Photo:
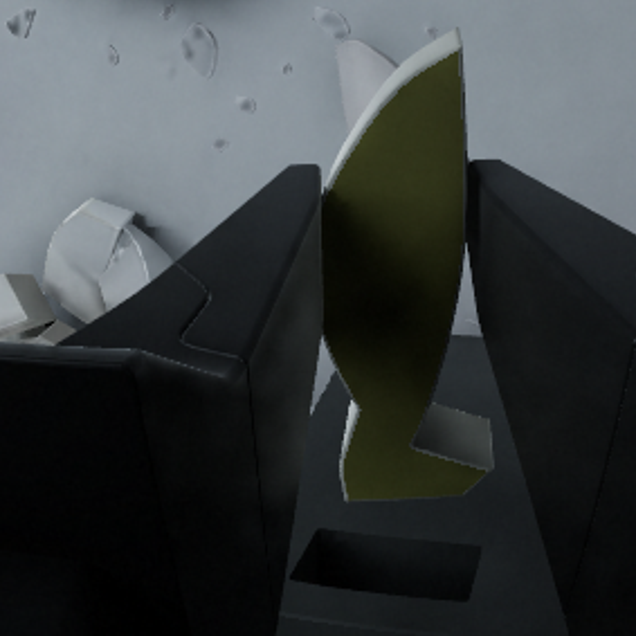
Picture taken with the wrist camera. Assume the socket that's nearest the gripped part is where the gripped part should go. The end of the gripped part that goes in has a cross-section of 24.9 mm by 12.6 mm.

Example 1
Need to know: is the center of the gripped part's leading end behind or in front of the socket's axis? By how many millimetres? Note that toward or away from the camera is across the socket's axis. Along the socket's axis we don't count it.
Behind, 3.0 mm

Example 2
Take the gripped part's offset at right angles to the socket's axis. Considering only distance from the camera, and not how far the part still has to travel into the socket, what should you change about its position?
Move it closer to the camera

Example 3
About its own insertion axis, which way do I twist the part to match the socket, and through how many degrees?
Clockwise, through 10.9 degrees.

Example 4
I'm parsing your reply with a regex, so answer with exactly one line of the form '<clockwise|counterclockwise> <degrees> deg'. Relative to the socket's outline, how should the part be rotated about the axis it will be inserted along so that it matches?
clockwise 10.9 deg

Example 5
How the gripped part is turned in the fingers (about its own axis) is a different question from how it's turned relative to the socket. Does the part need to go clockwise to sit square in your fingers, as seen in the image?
No

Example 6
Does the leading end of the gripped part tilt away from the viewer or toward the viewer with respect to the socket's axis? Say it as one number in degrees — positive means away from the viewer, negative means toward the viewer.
2.2

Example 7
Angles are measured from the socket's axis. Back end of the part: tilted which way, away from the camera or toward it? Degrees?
Toward the camera, 2.2°

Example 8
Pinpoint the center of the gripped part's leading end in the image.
(405, 477)

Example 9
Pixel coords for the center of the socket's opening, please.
(388, 564)

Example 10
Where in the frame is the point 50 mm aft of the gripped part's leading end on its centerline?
(411, 136)

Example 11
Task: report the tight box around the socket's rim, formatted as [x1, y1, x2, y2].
[288, 527, 482, 602]

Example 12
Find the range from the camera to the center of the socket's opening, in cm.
13.3 cm

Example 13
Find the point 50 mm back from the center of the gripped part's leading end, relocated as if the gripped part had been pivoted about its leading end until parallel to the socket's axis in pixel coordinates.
(416, 133)

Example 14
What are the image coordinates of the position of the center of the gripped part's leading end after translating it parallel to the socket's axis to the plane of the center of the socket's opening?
(402, 552)
